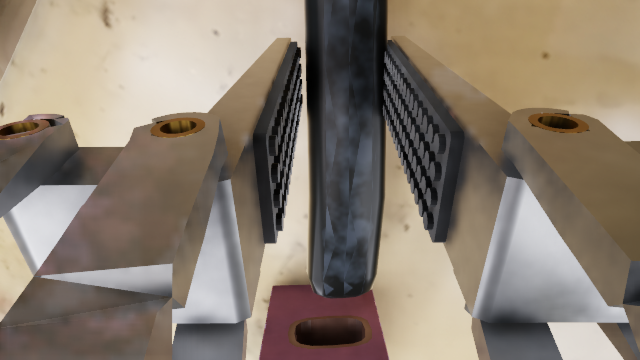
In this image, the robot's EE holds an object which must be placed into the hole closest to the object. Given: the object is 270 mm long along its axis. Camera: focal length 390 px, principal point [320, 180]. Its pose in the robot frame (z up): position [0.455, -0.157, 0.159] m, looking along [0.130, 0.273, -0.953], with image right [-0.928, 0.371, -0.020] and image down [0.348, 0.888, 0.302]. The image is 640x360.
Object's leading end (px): [341, 291]
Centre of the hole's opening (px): [329, 331]
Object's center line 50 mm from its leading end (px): [342, 168]
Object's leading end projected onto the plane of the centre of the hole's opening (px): [341, 325]
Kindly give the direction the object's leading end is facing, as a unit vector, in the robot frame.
[0.36, 0.93, -0.08]
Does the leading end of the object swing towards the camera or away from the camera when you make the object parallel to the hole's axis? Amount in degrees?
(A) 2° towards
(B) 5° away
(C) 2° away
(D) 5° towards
D
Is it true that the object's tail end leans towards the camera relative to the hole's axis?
Yes
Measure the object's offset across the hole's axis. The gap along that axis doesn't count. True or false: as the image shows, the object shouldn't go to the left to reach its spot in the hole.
False
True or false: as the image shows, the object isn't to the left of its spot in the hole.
True
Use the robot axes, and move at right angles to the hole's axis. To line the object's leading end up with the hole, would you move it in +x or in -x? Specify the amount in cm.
+x, 0.43 cm
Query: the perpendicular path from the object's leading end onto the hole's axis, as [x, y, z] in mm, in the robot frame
[4.3, -1.6, 3.0]
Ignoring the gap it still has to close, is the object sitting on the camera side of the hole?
No
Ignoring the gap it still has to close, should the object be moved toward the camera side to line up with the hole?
Yes
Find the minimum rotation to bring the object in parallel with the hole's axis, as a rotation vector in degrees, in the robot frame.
[4, -2, 1]
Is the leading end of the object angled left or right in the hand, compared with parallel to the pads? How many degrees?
0°
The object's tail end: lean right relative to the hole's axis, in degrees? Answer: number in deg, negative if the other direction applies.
+1
